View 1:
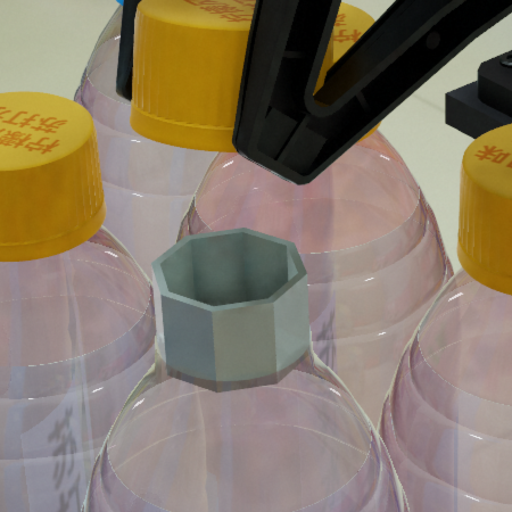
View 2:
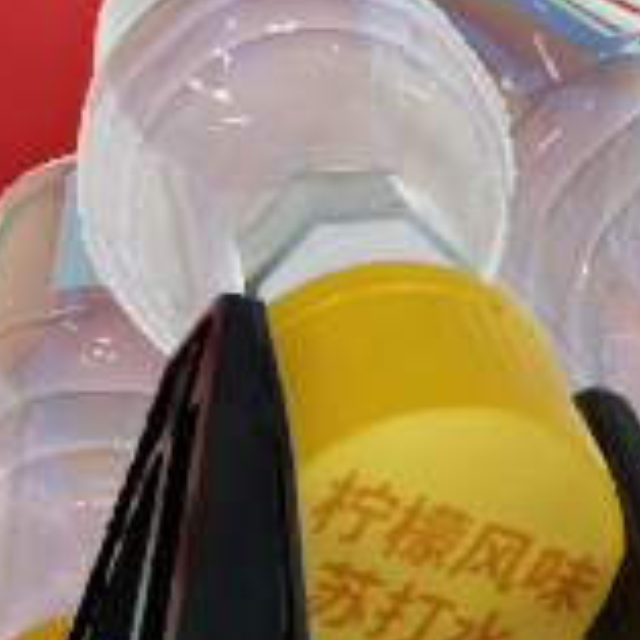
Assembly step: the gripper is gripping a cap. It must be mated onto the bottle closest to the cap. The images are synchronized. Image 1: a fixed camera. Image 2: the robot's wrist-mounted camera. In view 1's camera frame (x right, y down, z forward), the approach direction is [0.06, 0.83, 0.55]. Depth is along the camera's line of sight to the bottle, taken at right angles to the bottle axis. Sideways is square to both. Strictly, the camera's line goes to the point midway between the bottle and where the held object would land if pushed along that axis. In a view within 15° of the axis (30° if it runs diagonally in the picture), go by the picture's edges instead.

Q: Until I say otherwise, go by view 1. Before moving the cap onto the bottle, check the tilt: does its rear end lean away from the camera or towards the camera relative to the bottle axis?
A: Away
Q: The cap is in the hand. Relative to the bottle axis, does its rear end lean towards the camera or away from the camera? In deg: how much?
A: Away, 13 degrees
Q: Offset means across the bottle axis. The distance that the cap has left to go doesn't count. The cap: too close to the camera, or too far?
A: Too close
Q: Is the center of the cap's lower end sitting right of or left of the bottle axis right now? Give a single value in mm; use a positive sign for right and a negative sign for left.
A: 1.7
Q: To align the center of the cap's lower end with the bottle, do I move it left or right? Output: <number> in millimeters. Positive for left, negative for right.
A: 1.7
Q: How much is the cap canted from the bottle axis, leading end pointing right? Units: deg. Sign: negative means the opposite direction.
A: -5
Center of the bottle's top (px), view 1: (228, 268)
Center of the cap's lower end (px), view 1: (230, 125)
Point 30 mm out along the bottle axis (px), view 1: (218, 104)
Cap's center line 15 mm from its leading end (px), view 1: (234, 29)
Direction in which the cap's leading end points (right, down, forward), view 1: [-0.03, 0.94, 0.34]
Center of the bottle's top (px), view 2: (364, 324)
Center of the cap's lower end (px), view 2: (375, 423)
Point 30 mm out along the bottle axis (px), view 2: (420, 449)
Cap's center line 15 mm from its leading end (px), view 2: (420, 547)
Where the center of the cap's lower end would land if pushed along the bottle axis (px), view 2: (330, 309)
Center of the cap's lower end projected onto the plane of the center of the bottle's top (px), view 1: (239, 278)
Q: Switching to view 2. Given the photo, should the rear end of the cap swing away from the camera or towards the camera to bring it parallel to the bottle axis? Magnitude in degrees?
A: Towards, 14 degrees
